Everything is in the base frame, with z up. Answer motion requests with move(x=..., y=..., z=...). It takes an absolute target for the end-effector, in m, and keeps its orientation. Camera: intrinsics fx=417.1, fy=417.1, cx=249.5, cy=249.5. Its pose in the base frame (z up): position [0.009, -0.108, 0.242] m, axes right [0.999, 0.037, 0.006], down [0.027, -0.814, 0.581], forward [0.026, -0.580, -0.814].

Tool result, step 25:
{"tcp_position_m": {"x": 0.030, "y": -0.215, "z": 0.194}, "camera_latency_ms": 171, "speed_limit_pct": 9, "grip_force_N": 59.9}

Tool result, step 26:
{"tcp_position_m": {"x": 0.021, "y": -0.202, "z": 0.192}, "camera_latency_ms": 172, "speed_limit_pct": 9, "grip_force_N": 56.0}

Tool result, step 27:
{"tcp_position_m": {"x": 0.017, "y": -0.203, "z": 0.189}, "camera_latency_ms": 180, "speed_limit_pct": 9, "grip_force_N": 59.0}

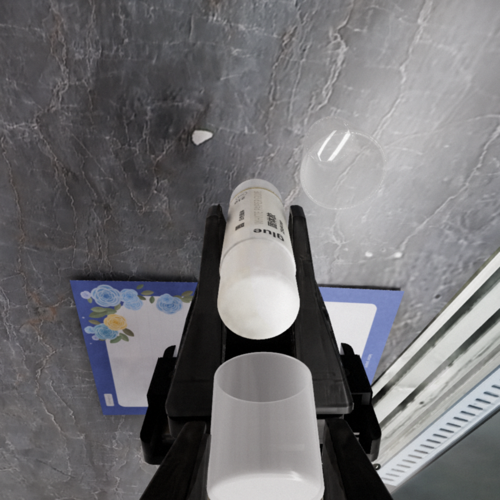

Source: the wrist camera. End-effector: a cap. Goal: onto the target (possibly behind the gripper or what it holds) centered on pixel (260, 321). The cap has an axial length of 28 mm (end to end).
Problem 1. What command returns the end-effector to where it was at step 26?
move(x=0.021, y=-0.202, z=0.192)
